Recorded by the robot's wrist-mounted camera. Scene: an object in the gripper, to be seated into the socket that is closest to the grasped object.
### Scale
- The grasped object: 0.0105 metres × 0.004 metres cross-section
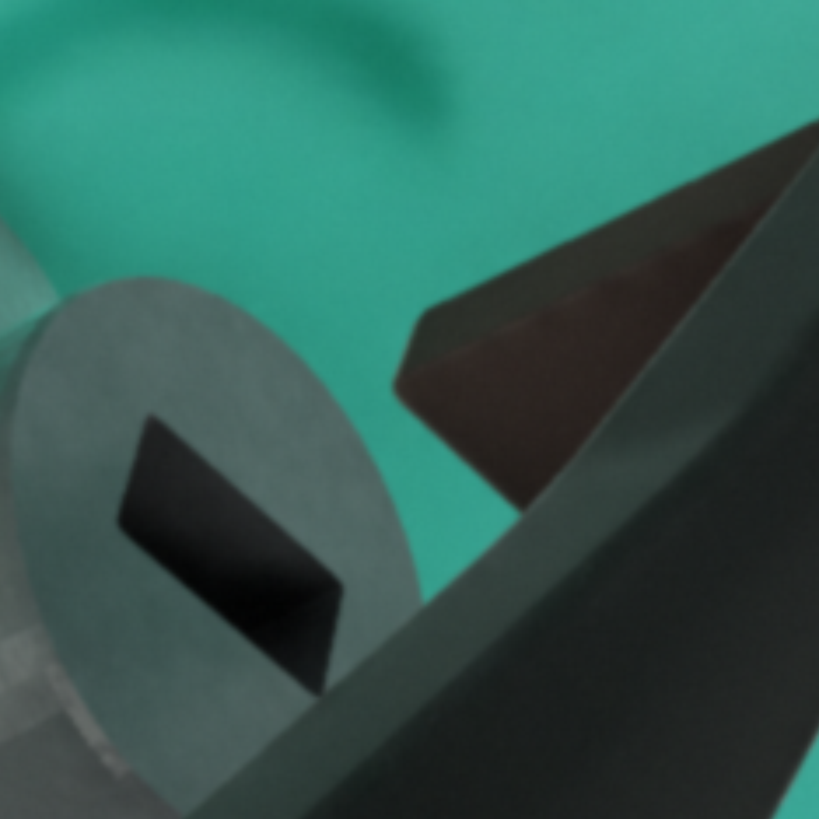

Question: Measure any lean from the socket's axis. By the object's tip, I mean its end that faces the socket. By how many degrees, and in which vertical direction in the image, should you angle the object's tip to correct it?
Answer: 2° down

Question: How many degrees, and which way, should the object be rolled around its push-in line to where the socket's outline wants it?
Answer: 2° counterclockwise.

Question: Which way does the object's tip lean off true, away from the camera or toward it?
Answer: Away

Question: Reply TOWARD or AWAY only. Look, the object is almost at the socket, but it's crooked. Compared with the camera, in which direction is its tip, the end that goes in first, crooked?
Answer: AWAY
